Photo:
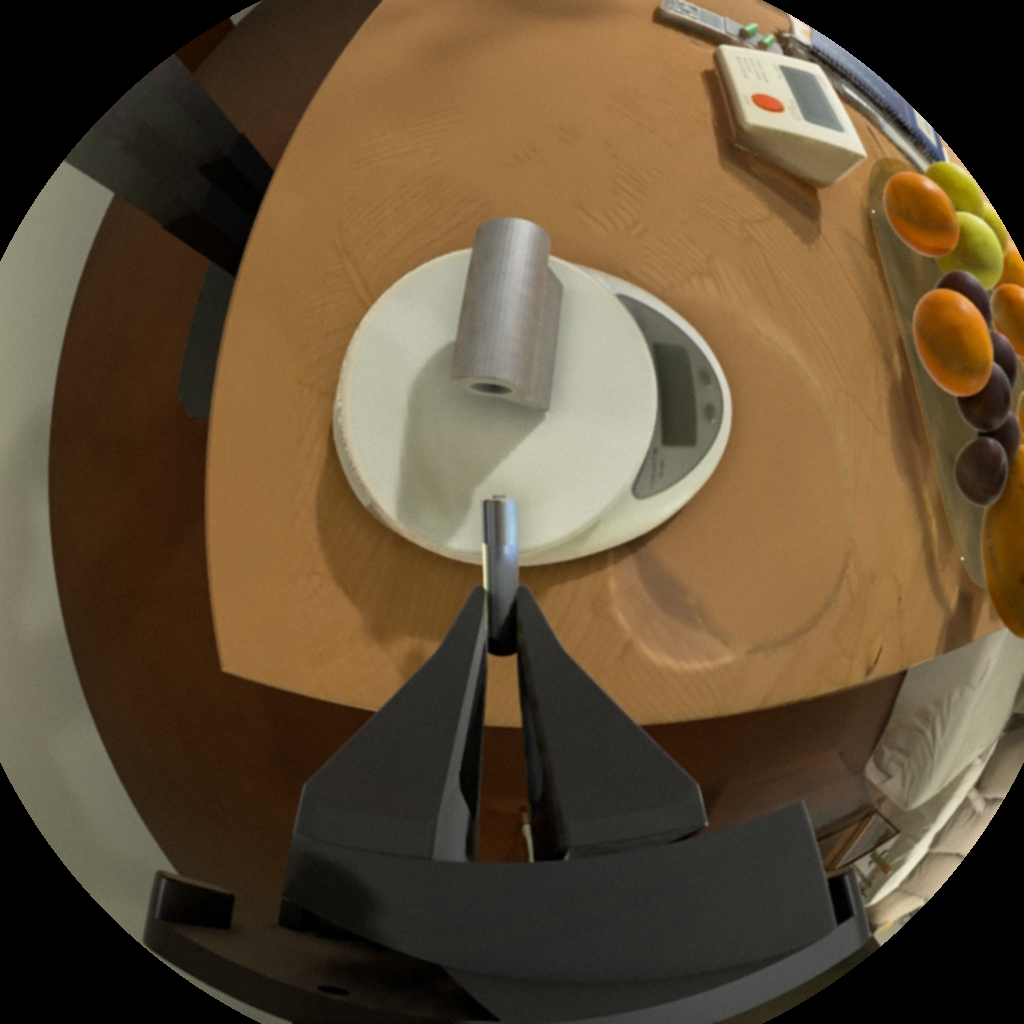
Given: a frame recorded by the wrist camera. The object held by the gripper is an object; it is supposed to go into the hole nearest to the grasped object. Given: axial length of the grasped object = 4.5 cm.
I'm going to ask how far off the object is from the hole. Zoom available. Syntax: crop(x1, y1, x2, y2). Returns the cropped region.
crop(240, 280, 610, 650)
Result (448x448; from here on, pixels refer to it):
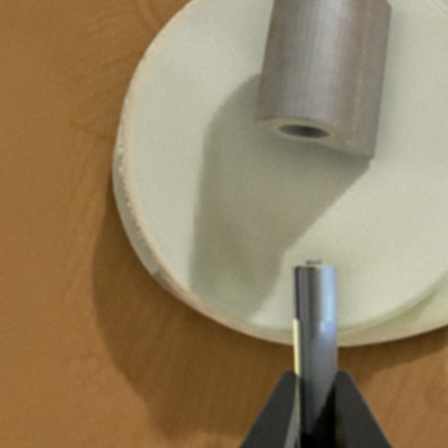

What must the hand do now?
Tilt the object's tail end 8° left, pivoting on its leading end. Shift the object 6 mm left and 6 mm toward the camera. Then guide it straight in.
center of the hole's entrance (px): [303, 131]
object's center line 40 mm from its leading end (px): [316, 430]
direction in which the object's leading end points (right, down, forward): [-0.01, -0.99, -0.10]

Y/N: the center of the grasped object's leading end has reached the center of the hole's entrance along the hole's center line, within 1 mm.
no
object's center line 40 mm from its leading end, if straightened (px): [293, 429]
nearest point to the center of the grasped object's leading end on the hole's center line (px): [286, 258]
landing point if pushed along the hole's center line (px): [328, 140]
